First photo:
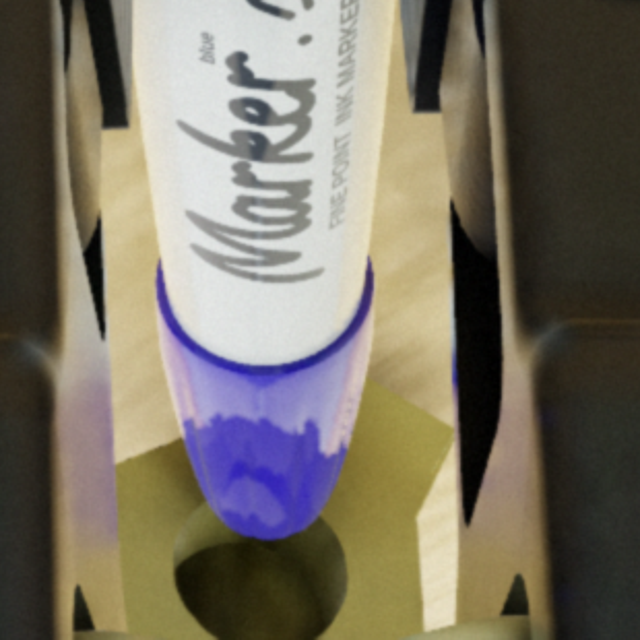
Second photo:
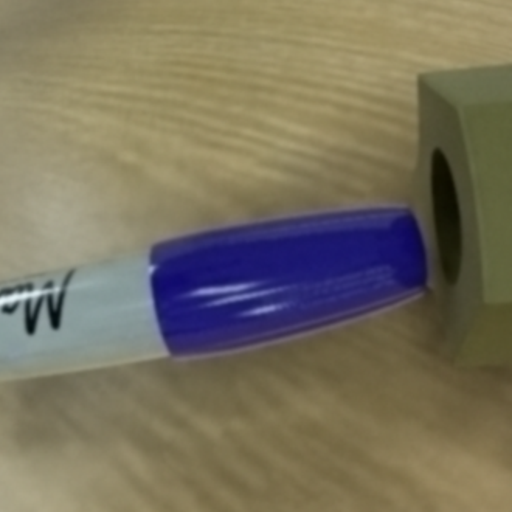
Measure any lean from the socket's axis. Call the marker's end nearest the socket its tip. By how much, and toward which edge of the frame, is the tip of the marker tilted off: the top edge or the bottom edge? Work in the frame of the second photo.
6° toward the top edge
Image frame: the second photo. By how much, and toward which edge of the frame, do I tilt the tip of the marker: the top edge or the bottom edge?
6° toward the bottom edge
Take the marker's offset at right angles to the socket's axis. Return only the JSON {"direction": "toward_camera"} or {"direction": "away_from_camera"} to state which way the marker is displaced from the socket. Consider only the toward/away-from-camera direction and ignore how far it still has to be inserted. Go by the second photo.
{"direction": "away_from_camera"}
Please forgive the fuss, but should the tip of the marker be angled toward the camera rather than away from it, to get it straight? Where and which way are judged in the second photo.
Yes
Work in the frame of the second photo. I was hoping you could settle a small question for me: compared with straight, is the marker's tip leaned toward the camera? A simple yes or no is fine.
No
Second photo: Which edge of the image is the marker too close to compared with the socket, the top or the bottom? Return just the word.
bottom
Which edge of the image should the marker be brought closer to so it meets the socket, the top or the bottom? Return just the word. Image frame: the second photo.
top
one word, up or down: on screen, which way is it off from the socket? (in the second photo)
down
